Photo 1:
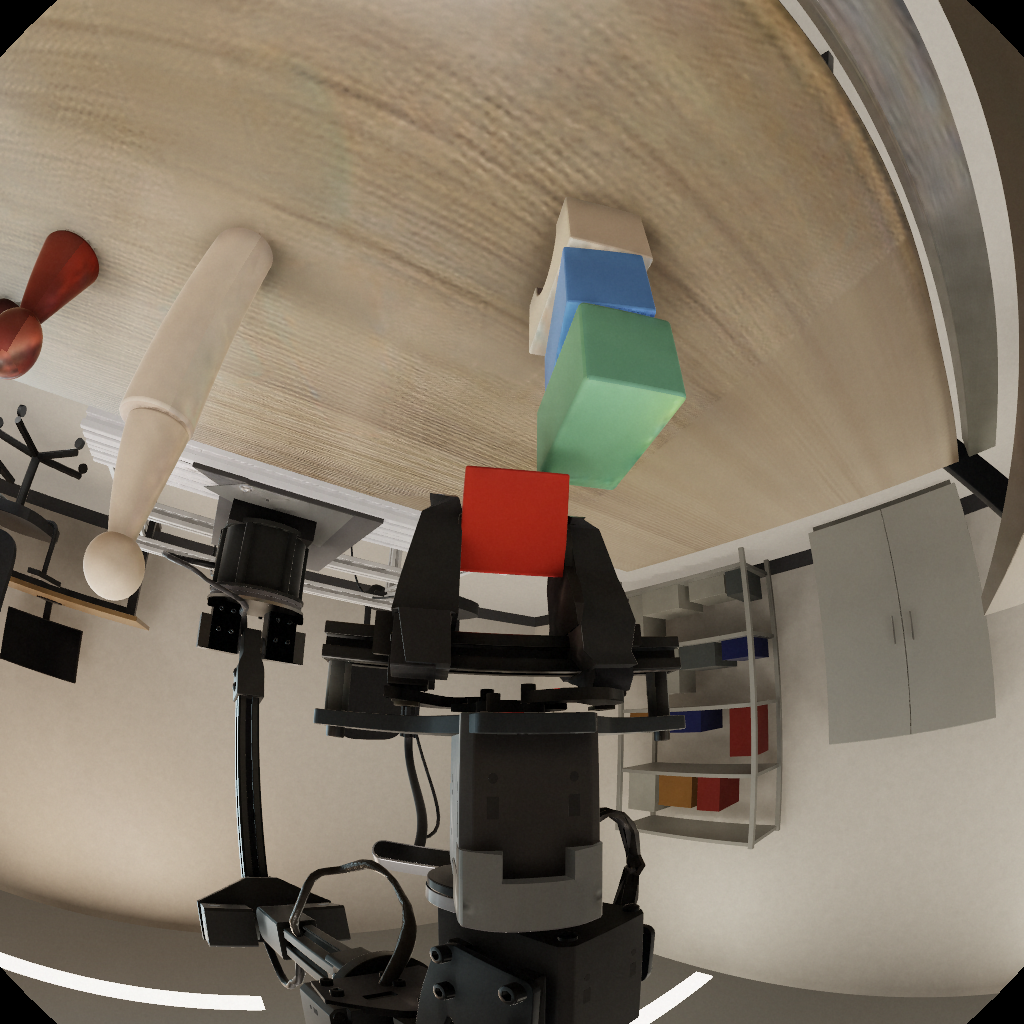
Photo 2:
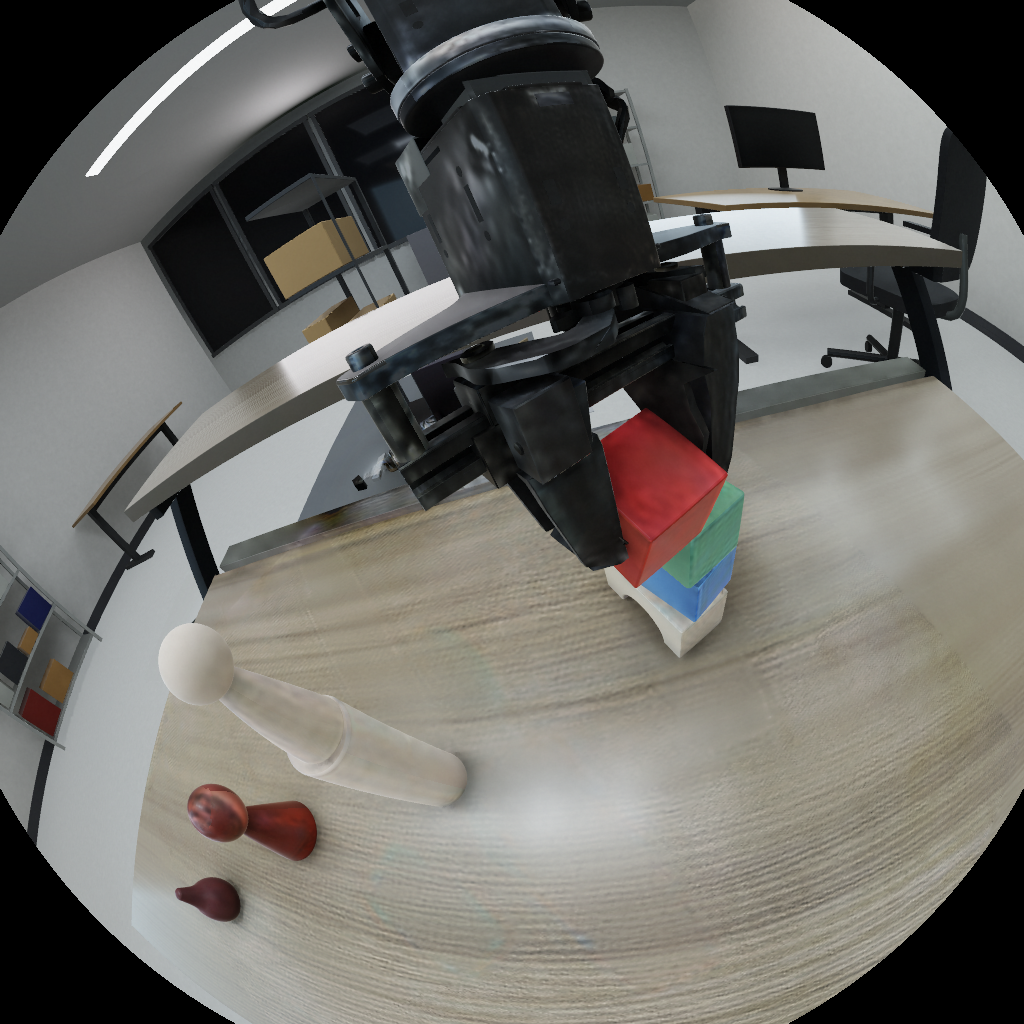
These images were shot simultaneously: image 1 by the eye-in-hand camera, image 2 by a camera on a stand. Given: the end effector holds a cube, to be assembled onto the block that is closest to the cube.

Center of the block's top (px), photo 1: [603, 446]
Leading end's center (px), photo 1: [512, 478]
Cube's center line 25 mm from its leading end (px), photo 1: [507, 558]
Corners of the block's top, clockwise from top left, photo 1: [585, 378], [690, 398], [614, 491], [535, 482]
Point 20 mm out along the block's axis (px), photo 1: [606, 507]
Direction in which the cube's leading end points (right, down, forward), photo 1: [0.06, -0.99, 0.13]
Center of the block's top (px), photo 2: [658, 475]
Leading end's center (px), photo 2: [638, 526]
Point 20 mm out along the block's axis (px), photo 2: [653, 430]
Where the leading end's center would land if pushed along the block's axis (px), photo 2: [640, 538]
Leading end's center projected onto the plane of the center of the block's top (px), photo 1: [513, 461]
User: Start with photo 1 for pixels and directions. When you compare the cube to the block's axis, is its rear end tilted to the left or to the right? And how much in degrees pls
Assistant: Left, 3°
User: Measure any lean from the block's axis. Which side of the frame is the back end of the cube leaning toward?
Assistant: Left
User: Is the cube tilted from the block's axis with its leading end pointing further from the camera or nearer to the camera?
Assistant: Nearer
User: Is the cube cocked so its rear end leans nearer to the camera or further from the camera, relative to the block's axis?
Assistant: Further
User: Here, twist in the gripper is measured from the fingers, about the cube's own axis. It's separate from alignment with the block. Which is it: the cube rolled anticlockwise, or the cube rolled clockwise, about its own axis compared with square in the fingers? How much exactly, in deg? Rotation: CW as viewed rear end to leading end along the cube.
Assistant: Anticlockwise, 2°
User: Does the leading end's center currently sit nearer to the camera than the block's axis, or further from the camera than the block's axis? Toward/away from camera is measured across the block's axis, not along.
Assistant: Further
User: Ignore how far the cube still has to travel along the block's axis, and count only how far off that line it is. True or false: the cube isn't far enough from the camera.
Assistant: False
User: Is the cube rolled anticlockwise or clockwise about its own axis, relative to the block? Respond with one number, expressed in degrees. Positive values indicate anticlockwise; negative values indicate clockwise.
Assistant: 2
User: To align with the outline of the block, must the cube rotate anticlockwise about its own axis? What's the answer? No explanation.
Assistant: No
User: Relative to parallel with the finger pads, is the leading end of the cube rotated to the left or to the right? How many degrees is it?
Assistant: 0°
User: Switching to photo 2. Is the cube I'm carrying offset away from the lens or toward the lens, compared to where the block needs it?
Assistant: It's offset toward the lens.
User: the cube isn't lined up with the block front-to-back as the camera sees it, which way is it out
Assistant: forward, toward the camera
